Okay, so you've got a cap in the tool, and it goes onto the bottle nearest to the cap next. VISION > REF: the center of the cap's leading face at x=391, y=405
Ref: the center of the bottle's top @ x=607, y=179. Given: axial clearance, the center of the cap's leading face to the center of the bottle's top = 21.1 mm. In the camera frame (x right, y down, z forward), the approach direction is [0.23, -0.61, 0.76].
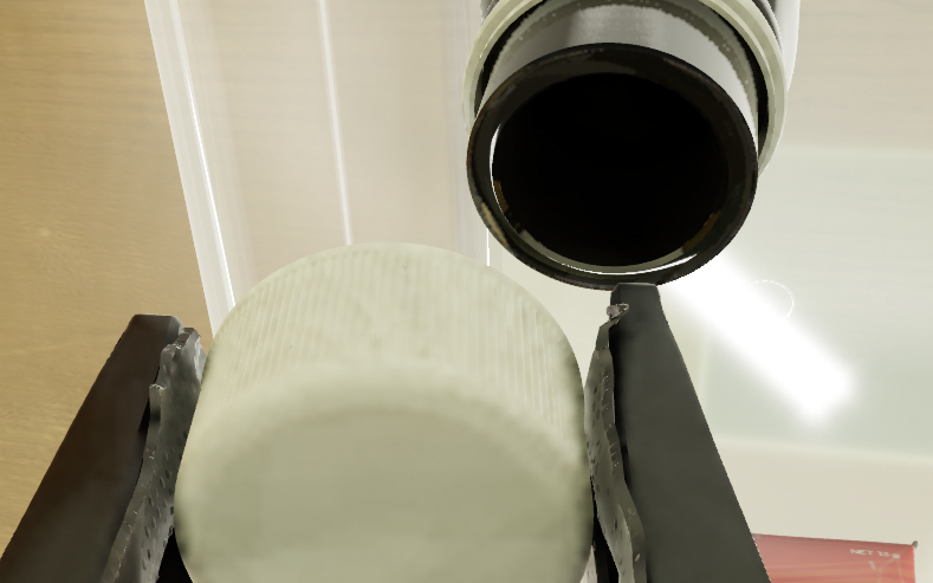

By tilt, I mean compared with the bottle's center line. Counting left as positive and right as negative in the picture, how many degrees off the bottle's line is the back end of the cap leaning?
-9.1°

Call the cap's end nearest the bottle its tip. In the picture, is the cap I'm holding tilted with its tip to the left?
Yes

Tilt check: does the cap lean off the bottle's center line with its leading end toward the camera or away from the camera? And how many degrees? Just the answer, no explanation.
Away, 7.5°

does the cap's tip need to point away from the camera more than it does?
no

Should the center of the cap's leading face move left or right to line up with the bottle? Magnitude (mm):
Right, 12.2 mm

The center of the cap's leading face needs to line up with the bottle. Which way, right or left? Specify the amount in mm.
Right, 12.2 mm

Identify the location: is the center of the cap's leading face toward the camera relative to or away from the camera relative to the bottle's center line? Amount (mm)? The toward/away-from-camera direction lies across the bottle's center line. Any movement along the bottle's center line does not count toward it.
Away, 11.5 mm
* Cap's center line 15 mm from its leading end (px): x=381, y=538
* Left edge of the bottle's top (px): x=465, y=144
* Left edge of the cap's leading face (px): x=203, y=374
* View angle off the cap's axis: 37.0°
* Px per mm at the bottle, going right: 12.0
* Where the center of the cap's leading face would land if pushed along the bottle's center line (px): x=443, y=251
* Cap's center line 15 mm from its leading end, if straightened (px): x=343, y=551
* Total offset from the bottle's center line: 16.8 mm
